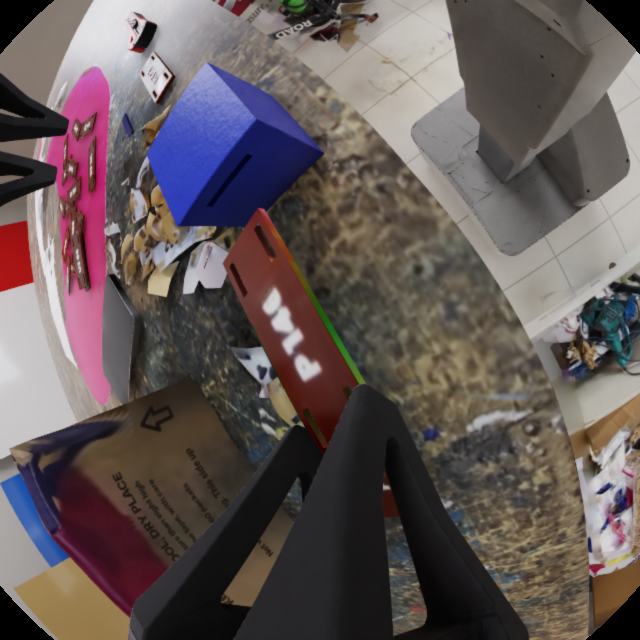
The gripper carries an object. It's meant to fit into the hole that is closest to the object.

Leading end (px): [241, 237]
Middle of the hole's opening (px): [227, 181]
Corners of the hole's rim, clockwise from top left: [246, 153], [252, 155], [212, 207], [206, 206]
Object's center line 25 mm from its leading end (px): [270, 294]
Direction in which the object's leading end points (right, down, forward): [-0.48, -0.84, 0.23]
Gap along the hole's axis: 26.5 mm
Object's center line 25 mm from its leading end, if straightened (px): [275, 295]
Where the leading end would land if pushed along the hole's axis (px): [212, 187]
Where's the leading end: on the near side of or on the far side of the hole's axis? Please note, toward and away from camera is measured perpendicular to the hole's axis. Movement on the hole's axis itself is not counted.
Near side
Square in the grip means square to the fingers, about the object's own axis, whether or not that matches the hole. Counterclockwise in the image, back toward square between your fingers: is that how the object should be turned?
No
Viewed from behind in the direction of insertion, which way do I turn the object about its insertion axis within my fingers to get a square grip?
Clockwise
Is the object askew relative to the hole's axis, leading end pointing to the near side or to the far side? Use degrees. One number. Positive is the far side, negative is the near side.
+9
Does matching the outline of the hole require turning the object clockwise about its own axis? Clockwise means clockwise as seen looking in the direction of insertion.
Yes
